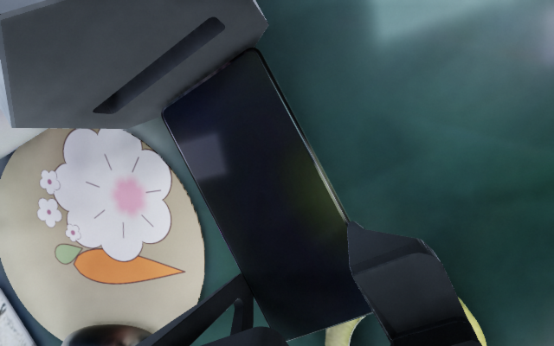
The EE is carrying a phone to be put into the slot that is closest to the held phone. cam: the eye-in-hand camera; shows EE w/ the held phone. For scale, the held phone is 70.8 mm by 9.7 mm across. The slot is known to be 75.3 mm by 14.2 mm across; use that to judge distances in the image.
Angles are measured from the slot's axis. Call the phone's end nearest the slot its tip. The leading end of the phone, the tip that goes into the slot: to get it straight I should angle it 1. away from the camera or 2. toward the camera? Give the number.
2

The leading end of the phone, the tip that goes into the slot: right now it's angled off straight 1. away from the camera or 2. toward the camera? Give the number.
1

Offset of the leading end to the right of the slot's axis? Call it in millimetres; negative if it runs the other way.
+20

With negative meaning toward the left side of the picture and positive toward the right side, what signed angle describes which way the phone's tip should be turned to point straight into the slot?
-2.0°

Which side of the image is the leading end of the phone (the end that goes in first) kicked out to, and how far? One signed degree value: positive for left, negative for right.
-2.0°

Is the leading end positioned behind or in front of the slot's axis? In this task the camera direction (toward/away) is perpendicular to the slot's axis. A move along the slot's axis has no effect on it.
behind

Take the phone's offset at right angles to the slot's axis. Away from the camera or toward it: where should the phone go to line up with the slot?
Toward it
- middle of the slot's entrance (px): x=156, y=71
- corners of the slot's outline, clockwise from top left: x=89, y=112, x=213, y=14, x=227, y=27, x=113, y=114
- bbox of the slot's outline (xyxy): [89, 14, 227, 114]
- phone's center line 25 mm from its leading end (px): x=226, y=118
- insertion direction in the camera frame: [-0.49, -0.87, -0.02]
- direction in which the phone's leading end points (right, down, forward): [-0.46, -0.89, 0.02]
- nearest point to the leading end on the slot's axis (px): x=159, y=75
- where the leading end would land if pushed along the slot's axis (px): x=204, y=76
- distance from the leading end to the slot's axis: 35 mm
